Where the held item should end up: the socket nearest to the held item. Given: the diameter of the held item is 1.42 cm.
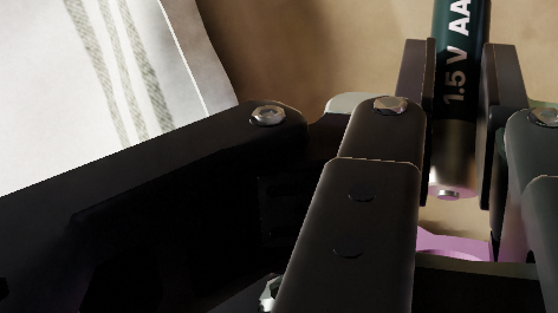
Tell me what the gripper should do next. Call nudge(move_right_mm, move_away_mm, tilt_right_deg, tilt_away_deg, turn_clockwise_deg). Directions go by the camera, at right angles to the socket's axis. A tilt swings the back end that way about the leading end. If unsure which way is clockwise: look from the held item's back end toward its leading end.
nudge(0.4, 5.1, 0, -23, 0)
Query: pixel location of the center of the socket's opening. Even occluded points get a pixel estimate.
[445, 262]
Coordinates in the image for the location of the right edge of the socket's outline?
[487, 266]
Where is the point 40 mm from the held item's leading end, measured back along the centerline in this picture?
[459, 37]
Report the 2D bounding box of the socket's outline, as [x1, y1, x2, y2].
[403, 249, 487, 277]
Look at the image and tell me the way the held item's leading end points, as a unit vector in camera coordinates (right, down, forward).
[-0.12, 0.95, -0.28]
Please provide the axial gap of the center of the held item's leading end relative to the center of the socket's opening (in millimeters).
16.5 mm
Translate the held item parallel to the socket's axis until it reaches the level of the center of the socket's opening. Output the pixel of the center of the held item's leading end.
[442, 269]
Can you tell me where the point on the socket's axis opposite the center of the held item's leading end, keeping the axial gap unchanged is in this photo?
[449, 194]
